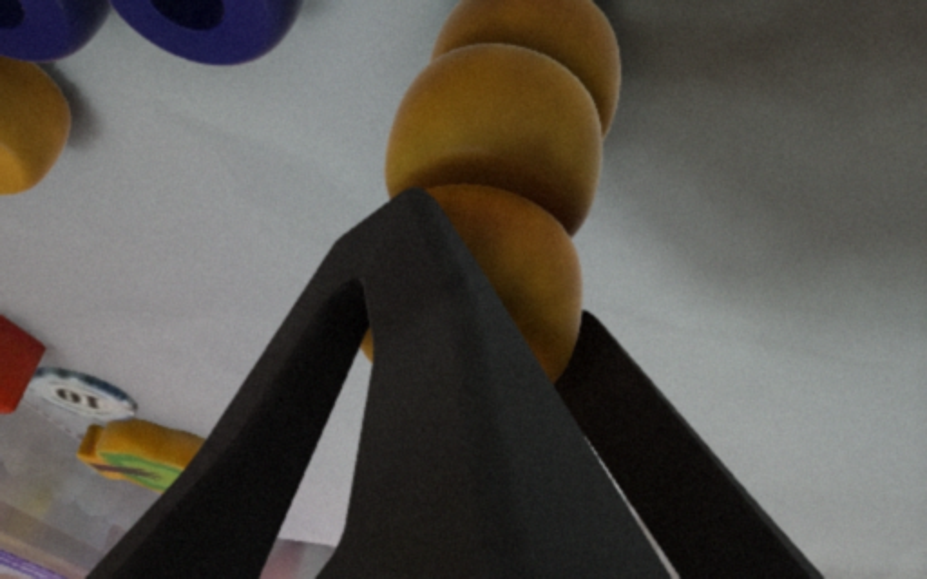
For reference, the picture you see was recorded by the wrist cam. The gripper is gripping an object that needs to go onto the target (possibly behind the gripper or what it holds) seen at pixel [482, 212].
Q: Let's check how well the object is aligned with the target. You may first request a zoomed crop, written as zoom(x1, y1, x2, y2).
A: zoom(300, 0, 690, 390)
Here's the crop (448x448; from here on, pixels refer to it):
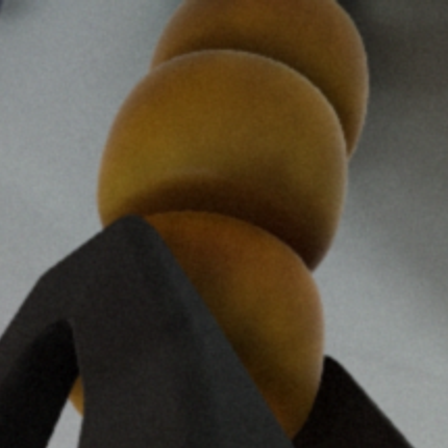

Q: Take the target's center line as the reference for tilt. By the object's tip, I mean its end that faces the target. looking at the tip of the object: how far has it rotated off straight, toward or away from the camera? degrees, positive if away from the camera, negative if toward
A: +4°

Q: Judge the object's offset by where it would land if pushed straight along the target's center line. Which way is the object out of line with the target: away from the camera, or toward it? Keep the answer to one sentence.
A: It is out of line away from the camera.

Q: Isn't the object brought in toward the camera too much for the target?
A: No

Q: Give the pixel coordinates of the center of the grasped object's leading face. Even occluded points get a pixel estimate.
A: (207,279)

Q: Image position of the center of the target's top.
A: (209,243)

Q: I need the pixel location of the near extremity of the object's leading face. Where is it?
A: (222,205)

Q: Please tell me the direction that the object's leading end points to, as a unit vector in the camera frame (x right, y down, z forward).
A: [0.18, -0.80, 0.57]

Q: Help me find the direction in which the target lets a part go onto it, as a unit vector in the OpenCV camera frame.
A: [0.17, -0.84, 0.52]

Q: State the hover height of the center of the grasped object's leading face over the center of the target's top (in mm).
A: 1.1 mm

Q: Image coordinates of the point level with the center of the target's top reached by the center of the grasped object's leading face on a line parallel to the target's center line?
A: (208,272)

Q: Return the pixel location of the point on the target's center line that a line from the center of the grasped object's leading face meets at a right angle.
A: (208,251)
